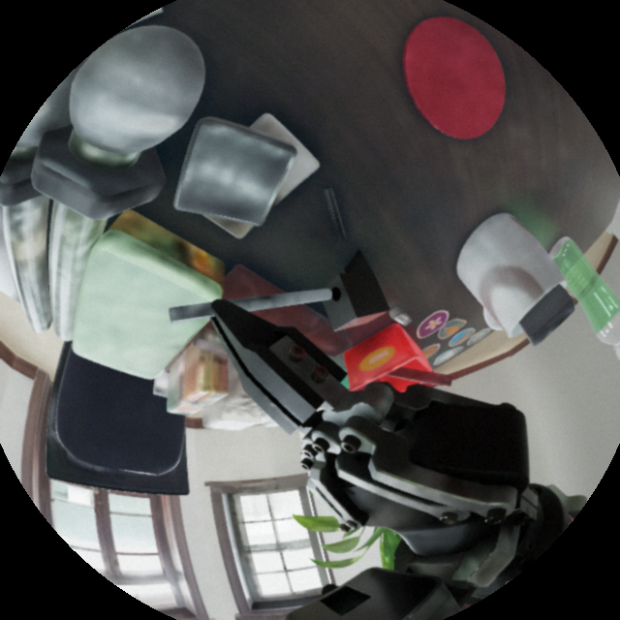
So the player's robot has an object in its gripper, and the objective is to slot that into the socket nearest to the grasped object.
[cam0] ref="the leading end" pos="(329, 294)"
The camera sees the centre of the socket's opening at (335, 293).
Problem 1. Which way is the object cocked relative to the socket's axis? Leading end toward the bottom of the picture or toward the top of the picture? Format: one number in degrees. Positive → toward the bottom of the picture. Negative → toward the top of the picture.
0

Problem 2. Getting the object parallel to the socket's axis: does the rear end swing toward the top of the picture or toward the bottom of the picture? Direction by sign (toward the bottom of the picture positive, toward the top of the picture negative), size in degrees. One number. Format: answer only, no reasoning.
0

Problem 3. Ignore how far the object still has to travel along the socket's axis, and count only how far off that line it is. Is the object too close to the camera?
Yes.

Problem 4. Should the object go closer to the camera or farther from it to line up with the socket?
Farther

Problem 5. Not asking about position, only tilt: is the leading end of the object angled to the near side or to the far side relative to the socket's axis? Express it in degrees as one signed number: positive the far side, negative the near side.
0
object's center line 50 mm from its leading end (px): (244, 305)
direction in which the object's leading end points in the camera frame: [0.81, -0.13, 0.58]
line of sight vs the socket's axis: 48°
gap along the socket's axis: 8.4 mm
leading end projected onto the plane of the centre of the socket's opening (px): (340, 292)
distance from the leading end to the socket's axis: 3.9 mm
